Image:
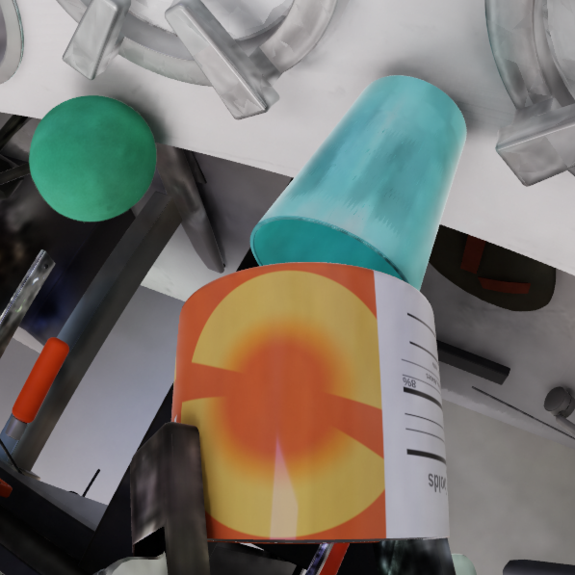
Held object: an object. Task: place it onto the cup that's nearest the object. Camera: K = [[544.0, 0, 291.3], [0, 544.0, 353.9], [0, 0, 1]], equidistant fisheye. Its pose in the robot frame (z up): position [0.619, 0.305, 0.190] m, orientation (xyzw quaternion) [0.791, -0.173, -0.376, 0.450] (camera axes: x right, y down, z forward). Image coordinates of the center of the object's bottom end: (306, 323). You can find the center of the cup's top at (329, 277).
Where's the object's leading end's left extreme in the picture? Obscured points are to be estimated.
(179, 313)
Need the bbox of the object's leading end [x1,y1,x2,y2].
[180, 258, 433, 365]
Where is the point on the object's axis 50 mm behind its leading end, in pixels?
(307, 521)
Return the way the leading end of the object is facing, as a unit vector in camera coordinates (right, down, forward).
[0.00, -0.94, 0.35]
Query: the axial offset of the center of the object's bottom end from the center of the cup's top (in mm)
15 mm
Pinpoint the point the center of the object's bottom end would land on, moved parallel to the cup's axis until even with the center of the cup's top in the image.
(330, 277)
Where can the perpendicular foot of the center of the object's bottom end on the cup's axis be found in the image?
(305, 323)
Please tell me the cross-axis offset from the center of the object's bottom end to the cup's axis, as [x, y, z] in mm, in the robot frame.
[-0.7, -0.2, 0.0]
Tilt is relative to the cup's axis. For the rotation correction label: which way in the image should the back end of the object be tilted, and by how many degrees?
Left, 25°
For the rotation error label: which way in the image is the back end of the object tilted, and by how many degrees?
Right, 25°
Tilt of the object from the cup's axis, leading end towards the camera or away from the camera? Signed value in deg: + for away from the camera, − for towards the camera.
5
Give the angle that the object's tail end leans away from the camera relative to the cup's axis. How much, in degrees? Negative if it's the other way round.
-5
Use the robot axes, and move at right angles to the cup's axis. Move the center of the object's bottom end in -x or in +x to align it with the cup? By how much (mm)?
-x, 1 mm
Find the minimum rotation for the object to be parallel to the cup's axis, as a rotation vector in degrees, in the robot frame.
[-17, -19, 0]
